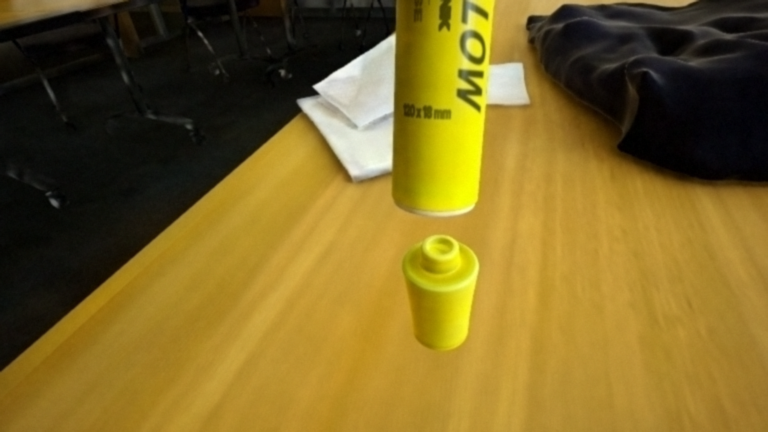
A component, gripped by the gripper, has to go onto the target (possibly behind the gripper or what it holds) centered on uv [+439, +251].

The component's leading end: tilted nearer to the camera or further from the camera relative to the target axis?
nearer
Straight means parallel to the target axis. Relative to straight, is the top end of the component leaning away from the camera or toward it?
It leans 14 degrees away from the camera.
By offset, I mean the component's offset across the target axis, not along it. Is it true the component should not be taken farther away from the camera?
No
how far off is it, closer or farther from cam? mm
closer, 1 mm
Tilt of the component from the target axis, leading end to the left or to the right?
left
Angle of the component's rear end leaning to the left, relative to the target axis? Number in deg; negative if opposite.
-4
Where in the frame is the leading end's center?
(433, 202)
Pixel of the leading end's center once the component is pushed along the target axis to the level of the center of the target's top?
(434, 255)
